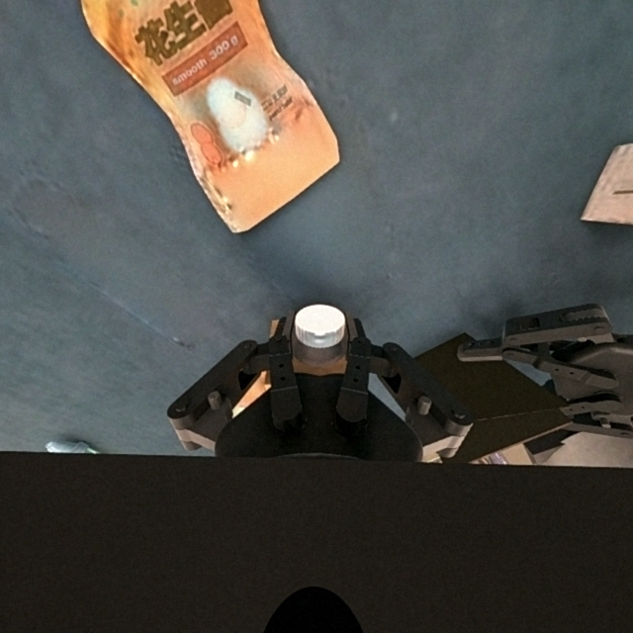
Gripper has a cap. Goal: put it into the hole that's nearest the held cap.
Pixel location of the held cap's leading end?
(319, 331)

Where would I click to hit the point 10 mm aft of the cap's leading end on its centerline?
(320, 321)

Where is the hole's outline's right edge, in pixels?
(343, 342)

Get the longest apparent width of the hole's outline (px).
49

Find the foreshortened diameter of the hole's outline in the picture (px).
37

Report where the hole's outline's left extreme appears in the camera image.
(294, 342)

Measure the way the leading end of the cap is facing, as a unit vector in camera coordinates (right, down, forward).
[0.00, 0.82, 0.57]

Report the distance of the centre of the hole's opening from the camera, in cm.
19.1 cm

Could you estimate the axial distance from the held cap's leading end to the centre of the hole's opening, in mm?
17.0

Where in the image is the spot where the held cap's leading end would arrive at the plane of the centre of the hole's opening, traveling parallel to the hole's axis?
(320, 345)

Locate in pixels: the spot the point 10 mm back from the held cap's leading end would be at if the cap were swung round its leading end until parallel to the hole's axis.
(319, 322)

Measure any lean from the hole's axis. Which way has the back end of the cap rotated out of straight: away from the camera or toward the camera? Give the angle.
Away from the camera, 8.1°

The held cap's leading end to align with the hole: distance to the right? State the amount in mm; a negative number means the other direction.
-1.1

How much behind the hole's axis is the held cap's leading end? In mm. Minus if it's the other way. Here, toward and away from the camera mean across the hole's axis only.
-3.0

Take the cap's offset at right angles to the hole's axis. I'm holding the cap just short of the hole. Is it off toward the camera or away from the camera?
It's off toward the camera.
